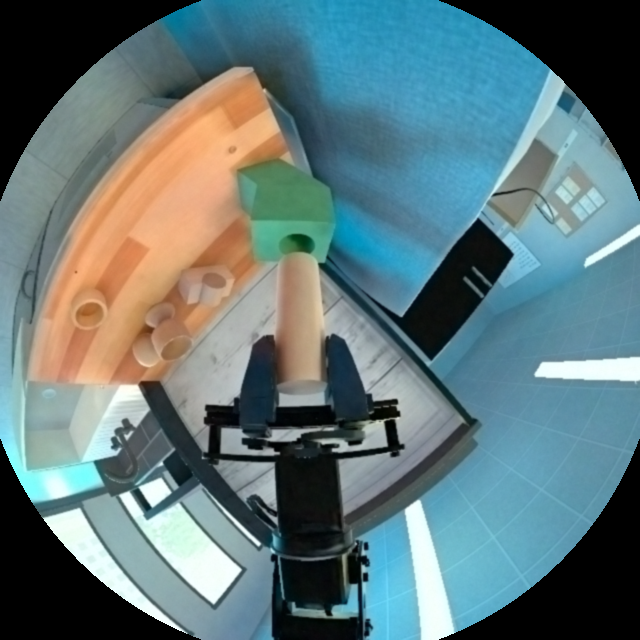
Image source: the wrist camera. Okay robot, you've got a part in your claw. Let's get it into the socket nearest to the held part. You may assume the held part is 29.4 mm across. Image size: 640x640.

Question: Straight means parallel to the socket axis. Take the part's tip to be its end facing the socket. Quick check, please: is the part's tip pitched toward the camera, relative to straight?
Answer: No
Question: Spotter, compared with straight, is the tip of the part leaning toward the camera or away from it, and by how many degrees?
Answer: Away from the camera, 9°
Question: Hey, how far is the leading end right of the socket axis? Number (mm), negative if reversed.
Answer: +0.6
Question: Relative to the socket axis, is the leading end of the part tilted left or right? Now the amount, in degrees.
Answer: 0°
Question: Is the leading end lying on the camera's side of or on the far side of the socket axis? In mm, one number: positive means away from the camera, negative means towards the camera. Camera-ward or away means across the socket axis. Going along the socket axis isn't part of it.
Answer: -8.2
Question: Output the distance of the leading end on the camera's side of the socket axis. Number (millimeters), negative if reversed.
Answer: +8.2
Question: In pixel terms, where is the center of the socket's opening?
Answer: (296, 246)
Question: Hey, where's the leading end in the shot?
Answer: (298, 266)
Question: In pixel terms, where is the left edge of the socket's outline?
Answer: (278, 246)
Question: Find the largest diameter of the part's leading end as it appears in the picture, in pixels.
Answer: 40
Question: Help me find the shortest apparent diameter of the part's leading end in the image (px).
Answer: 29
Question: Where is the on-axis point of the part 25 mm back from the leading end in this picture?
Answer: (298, 293)
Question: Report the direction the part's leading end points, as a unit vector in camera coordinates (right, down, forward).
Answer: [-0.08, -0.84, 0.54]
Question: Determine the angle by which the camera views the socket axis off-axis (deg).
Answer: 49
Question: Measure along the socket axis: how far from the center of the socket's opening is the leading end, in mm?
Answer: 27.3 mm
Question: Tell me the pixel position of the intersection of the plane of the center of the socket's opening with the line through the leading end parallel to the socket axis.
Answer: (297, 239)
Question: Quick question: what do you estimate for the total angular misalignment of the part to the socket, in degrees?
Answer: 9
